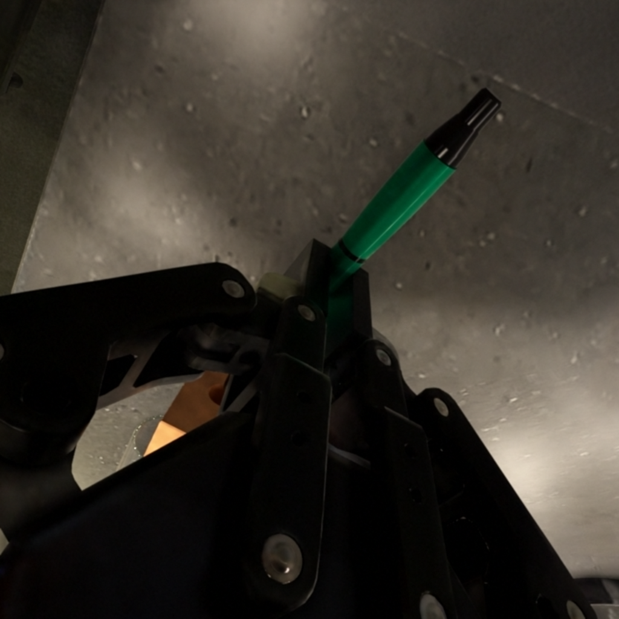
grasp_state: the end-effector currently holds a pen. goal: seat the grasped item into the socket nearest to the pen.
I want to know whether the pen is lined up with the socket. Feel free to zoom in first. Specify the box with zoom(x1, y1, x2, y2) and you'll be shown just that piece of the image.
zoom(160, 350, 260, 450)
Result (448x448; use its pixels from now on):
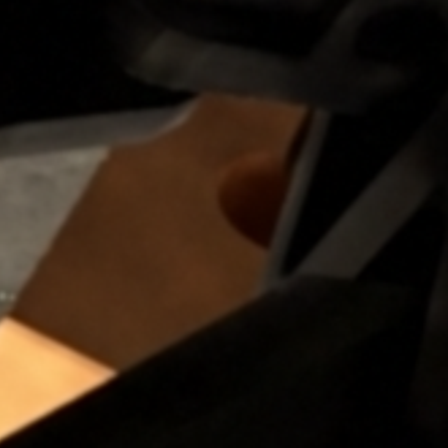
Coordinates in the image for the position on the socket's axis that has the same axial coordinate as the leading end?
(281, 187)
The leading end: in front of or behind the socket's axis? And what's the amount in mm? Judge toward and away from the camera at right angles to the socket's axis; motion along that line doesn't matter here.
2.8 mm behind
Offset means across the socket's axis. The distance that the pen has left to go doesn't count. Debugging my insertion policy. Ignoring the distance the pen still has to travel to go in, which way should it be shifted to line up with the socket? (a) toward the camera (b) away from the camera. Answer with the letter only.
a
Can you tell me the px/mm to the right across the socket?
10.7
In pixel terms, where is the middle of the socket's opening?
(272, 202)
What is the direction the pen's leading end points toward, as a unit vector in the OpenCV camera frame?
[-0.55, 0.59, 0.59]
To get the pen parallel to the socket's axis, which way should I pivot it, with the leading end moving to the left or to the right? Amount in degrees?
8 degrees right
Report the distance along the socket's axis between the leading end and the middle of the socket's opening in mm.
2.5 mm
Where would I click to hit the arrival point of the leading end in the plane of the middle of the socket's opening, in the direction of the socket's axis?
(289, 185)
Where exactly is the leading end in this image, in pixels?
(298, 169)
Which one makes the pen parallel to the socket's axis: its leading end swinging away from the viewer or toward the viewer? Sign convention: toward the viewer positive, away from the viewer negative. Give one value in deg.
2
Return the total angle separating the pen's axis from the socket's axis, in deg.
8
